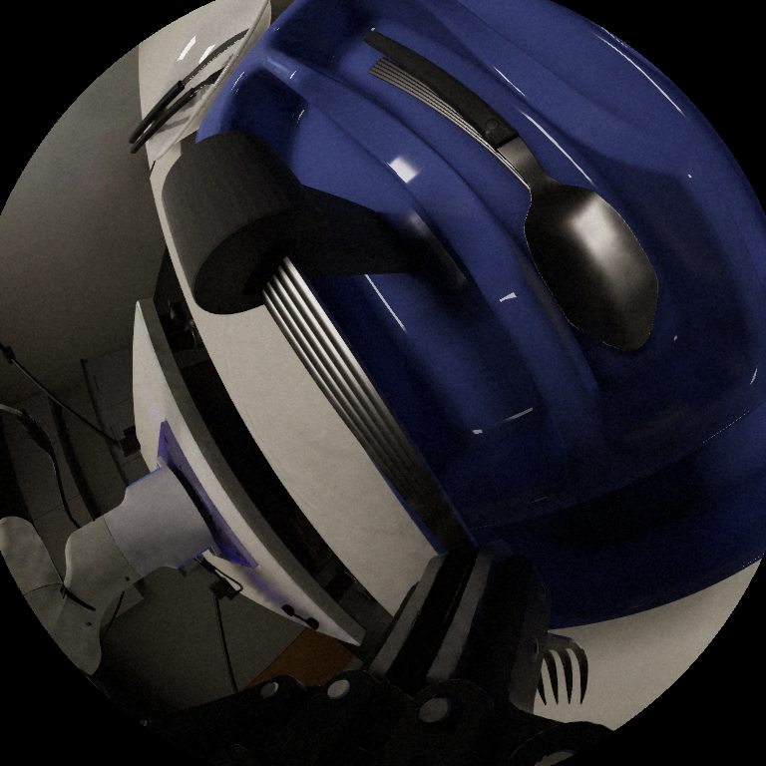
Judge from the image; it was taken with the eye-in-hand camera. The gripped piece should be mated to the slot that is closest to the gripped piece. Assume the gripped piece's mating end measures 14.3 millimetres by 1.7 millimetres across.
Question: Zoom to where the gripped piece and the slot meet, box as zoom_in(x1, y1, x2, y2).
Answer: zoom_in(150, 150, 490, 490)
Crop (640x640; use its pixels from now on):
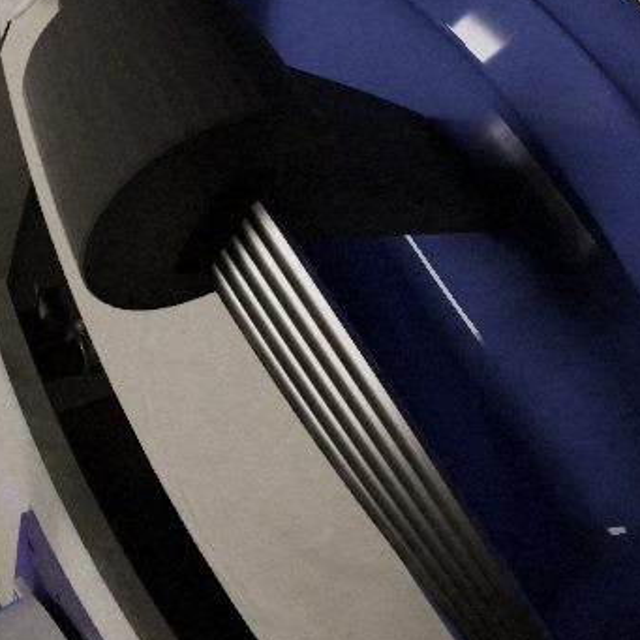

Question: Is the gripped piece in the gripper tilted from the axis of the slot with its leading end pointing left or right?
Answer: left

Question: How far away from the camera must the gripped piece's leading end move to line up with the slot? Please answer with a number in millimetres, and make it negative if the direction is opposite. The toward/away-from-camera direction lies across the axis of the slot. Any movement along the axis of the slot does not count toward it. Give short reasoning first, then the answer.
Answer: Leading end at [229, 234], slot at [218, 224]
Gap along the axis ≈ 1.7 mm
Pushed straight in, it lands at [224, 224]
Its miss has a component of 3.0 px farther from the camera
Scale that way ≈ 4.07 px/mm
Offset = 3.0 / 4.07 = 0.7 mm
=> -0.7

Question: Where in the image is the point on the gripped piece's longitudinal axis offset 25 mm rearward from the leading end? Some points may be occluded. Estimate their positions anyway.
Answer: [340, 400]

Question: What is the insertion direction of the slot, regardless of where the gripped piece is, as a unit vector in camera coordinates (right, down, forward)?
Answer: [-0.53, -0.85, 0.00]

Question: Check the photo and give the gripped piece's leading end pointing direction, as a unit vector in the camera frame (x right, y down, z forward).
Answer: [-0.57, -0.82, -0.01]
